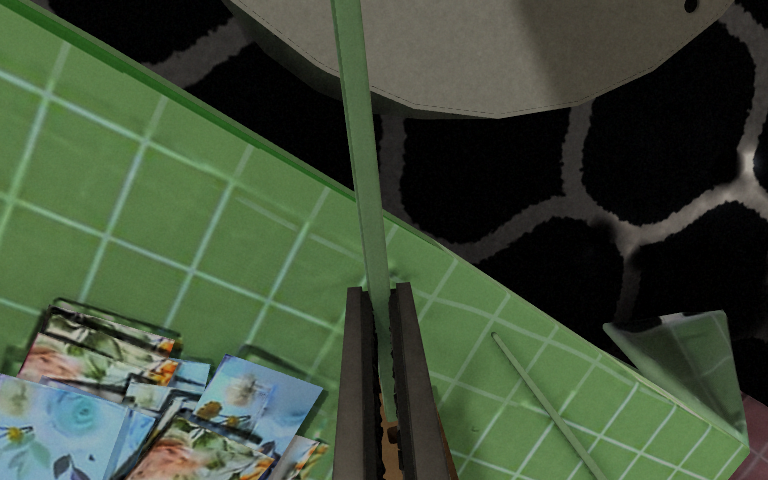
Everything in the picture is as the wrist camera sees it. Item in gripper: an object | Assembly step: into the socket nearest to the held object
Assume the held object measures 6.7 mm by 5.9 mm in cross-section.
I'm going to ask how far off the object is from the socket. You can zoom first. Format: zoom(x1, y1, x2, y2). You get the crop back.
zoom(350, 380, 450, 480)
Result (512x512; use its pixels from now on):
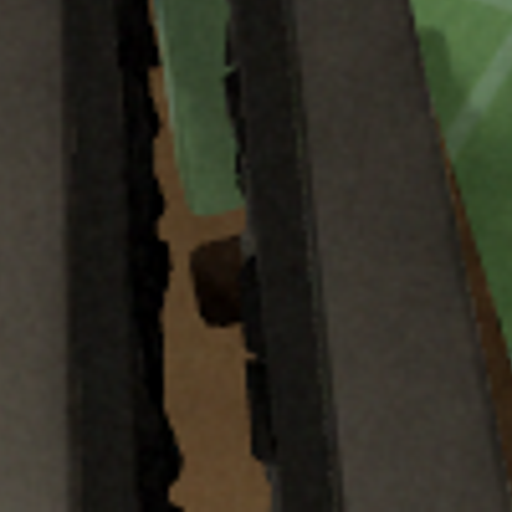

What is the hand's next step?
Swing the object's back end 2 deg toward the viewer, pivoting on its leading end. Turn it 2 deg clockwise, as seen from its back end. Shift the object 3 mm away from the viewer. Then push it straight in.

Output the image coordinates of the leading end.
(222, 179)

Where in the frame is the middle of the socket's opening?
(238, 278)

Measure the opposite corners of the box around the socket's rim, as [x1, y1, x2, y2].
[189, 231, 287, 327]

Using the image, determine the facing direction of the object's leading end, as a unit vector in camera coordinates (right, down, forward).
[0.06, 0.71, 0.70]

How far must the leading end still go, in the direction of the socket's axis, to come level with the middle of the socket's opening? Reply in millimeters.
31 mm

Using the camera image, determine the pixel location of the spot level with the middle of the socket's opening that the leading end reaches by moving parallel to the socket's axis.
(234, 310)

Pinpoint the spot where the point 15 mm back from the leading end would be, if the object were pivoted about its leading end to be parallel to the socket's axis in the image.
(215, 103)
